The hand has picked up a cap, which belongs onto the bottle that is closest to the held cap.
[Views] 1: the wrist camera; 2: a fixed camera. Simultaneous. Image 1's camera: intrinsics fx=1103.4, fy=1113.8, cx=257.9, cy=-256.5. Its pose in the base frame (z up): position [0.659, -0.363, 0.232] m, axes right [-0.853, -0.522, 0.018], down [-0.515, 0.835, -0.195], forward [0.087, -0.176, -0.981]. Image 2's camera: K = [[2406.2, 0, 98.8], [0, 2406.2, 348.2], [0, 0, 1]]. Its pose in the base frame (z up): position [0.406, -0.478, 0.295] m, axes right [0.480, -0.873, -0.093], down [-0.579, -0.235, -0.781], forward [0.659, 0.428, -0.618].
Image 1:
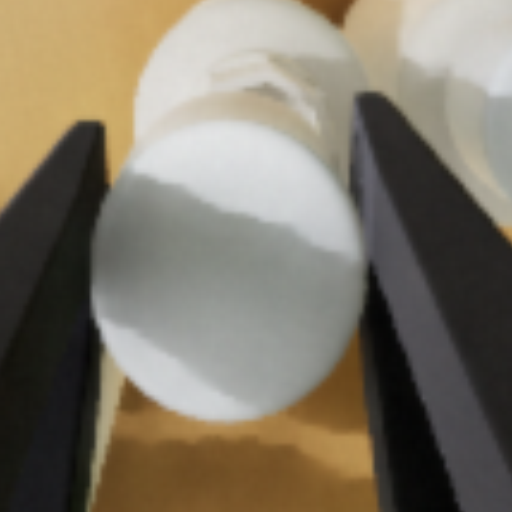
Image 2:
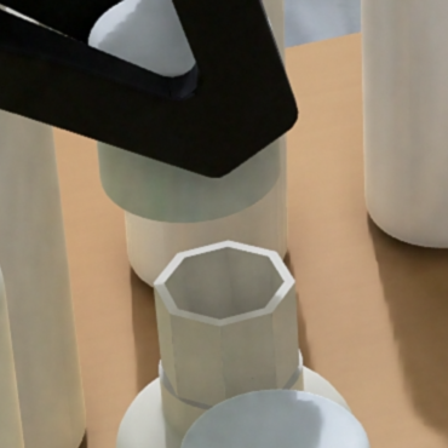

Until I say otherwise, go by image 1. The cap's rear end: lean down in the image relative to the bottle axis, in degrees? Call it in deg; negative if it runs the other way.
-0.2

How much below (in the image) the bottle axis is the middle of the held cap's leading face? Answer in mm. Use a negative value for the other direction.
+3.3

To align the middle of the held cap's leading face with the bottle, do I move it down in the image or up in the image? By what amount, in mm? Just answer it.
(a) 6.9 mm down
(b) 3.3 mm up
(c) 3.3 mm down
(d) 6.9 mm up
b

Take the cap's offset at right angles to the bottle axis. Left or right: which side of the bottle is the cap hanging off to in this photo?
left
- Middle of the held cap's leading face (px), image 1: (231, 213)
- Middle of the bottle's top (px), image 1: (259, 153)
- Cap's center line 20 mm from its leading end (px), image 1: (228, 261)
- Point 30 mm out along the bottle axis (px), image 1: (264, 205)
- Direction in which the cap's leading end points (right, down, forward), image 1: [-0.01, 0.20, 0.98]
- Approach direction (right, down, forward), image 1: [-0.02, 0.20, 0.98]
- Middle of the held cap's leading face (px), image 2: (190, 172)
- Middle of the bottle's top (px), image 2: (224, 282)
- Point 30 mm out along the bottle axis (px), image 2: (210, 104)
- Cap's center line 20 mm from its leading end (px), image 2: (180, 48)
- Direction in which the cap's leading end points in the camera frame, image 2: [0.09, 0.78, 0.62]
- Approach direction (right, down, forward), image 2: [0.09, 0.78, 0.62]
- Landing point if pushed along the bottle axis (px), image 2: (199, 271)
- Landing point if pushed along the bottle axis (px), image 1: (232, 182)

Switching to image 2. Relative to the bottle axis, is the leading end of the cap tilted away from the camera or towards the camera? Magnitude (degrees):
Towards, 0.2 deg
